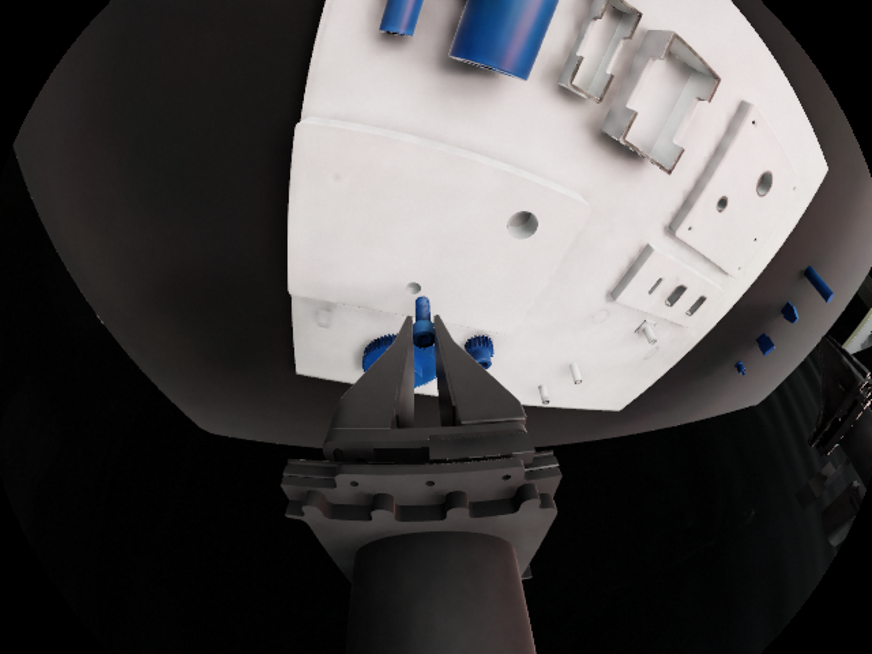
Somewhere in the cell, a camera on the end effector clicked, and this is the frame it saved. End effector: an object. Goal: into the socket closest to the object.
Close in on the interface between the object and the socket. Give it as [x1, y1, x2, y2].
[350, 250, 490, 390]
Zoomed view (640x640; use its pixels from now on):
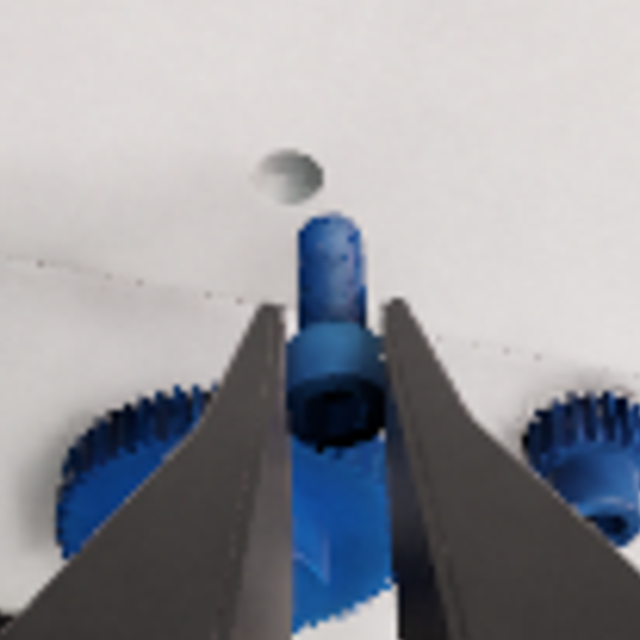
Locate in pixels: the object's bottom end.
[329, 238]
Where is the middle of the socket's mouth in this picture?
[287, 178]
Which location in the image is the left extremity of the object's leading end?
[295, 238]
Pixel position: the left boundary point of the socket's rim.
[252, 178]
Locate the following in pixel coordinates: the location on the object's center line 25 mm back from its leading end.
[335, 392]
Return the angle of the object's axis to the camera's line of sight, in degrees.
42°
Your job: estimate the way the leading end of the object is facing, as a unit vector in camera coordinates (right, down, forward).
[-0.05, -0.72, 0.69]
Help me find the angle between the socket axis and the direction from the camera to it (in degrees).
40°
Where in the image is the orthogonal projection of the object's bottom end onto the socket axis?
[284, 249]
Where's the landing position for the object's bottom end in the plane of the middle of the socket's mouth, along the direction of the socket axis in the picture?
[330, 167]
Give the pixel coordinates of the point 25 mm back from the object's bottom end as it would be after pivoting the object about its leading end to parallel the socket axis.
[328, 394]
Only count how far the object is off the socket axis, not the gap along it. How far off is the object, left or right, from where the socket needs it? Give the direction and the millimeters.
5.4 mm right
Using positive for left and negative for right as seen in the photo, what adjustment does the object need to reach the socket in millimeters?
+5.4 mm
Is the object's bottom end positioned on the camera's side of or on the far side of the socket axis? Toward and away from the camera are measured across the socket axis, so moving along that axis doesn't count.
camera's side
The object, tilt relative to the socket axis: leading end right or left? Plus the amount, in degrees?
left, 2°
